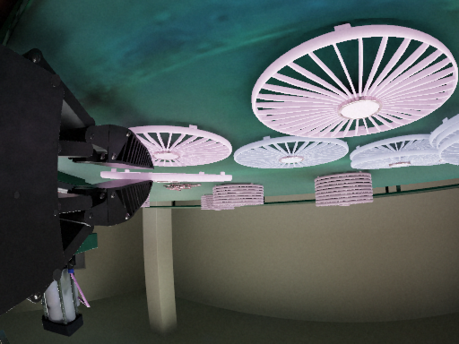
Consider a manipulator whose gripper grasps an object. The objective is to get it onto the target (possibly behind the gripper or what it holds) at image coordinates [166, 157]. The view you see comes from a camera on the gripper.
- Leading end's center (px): (166, 170)
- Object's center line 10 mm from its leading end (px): (166, 179)
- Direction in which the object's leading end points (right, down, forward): [0.03, -1.00, 0.01]
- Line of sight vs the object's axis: 90°
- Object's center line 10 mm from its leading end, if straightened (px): (166, 179)
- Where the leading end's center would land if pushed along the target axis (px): (166, 157)
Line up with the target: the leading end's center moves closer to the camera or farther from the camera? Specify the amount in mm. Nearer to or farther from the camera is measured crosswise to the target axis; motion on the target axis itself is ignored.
Can't tell exactly from this view: somewhere between 13.0 mm closer and 7.0 mm farther. I'd look again from closer, or from another side.
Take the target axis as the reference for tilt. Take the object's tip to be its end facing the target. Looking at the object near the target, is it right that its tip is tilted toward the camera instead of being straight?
Yes
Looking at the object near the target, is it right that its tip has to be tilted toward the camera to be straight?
No
